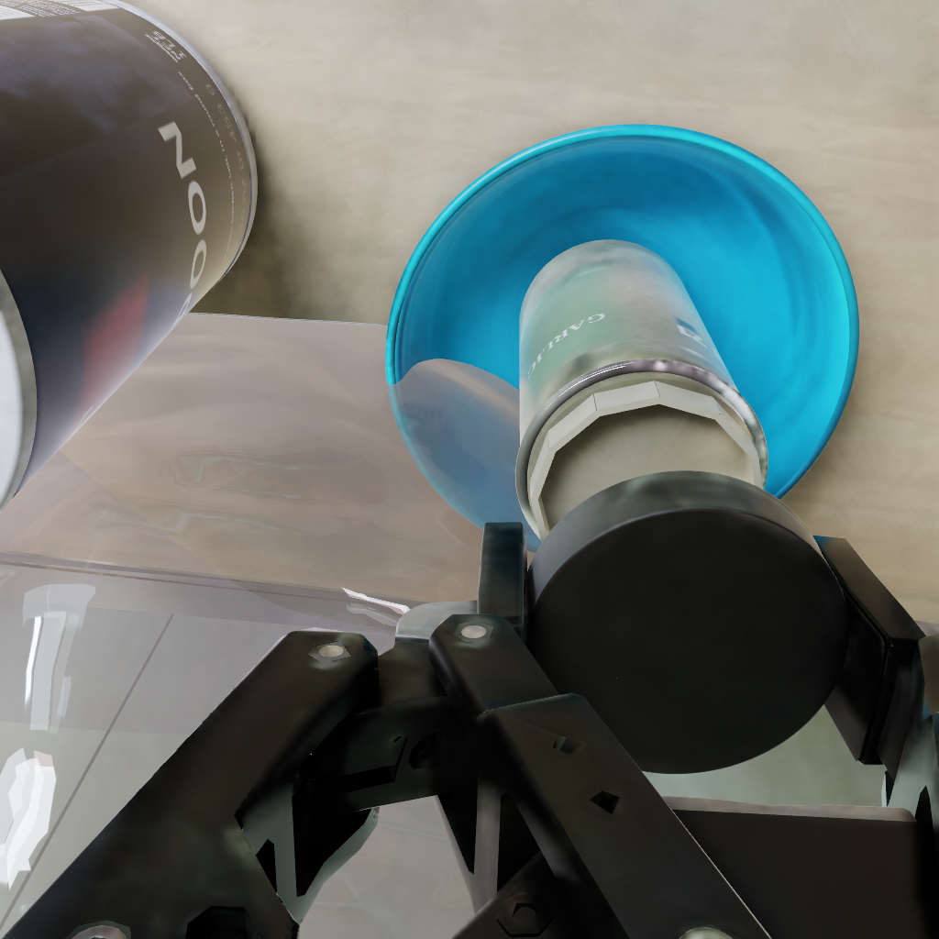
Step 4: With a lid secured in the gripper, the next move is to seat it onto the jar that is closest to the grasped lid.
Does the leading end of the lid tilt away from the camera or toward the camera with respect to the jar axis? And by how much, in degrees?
Away, 4 deg
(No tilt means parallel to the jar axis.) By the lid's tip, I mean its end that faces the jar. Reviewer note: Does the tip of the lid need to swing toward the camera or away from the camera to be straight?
The tip needs to swing 4° toward the camera.
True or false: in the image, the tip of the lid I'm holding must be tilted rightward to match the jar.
True
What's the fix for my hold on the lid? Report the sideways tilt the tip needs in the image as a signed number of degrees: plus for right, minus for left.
2°
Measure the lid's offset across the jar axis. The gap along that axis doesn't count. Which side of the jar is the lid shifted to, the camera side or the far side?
The far side, 3.9 mm.
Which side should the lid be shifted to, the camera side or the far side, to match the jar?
The camera side, 3.9 mm.
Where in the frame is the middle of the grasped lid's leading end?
(672, 607)
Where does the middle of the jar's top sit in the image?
(647, 503)
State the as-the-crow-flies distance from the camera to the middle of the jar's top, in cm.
17.9 cm
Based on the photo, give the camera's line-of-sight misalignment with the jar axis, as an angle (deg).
32 deg
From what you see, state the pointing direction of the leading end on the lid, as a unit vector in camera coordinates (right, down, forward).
[0.03, -0.41, 0.91]
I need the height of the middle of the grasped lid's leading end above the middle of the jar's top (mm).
27.2 mm
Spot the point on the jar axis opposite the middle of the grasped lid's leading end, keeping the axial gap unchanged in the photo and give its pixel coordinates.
(667, 588)
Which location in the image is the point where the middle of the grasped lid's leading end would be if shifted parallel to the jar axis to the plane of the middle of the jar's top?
(651, 520)
